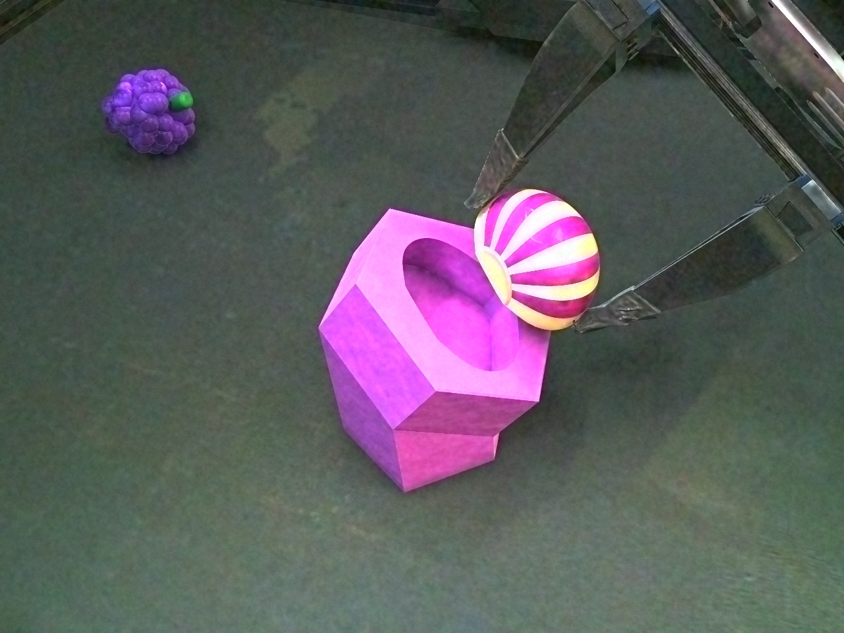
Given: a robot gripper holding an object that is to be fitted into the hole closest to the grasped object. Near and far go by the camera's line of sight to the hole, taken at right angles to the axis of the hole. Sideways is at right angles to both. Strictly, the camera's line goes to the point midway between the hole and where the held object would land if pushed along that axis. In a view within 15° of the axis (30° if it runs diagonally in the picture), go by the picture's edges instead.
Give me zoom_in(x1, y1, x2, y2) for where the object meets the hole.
zoom_in(370, 150, 700, 480)
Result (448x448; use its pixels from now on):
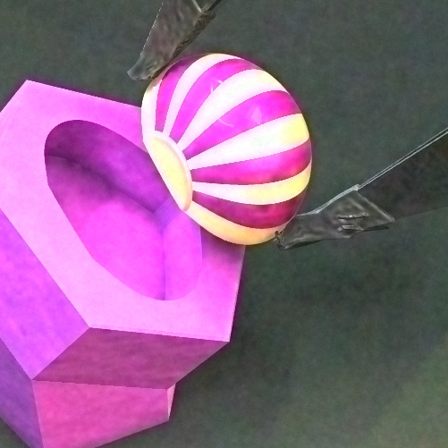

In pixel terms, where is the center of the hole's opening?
(126, 206)

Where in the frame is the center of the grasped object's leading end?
(218, 155)

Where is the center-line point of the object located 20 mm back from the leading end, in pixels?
(253, 122)

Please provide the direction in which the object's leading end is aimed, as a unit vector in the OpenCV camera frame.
[-0.36, 0.39, 0.85]

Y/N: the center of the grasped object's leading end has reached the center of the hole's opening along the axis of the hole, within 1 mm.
No

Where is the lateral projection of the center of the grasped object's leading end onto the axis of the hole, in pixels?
(172, 161)

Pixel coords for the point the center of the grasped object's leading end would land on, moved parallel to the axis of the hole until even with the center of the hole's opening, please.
(172, 198)

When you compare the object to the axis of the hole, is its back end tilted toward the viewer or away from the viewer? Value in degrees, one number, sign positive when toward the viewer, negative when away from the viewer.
17.1

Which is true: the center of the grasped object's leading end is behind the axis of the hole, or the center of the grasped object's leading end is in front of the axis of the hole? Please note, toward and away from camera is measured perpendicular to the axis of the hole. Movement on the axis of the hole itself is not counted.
Behind

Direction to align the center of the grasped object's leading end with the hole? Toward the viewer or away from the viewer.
Toward

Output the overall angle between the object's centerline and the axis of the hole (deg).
17.1
